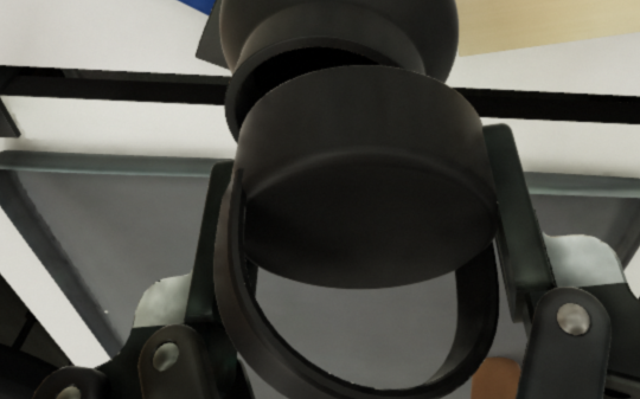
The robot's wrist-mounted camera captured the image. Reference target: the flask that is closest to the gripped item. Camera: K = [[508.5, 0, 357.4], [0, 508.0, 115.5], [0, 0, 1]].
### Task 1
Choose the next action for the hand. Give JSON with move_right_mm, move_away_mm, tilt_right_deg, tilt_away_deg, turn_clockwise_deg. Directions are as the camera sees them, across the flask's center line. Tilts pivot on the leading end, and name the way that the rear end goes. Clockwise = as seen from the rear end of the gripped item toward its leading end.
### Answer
{"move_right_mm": -9.8, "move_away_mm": -1.8, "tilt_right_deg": -4, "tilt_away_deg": -8, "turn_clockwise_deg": 0}
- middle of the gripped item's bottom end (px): (362, 151)
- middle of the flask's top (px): (325, 123)
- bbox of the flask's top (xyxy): [225, 35, 428, 190]
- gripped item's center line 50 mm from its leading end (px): (366, 368)
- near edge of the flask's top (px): (332, 35)
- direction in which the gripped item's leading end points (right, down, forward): [-0.01, -0.76, 0.66]
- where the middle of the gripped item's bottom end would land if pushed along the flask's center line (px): (363, 132)
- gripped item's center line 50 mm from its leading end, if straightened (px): (348, 354)
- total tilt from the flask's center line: 8.9°
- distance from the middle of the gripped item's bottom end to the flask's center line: 10.0 mm
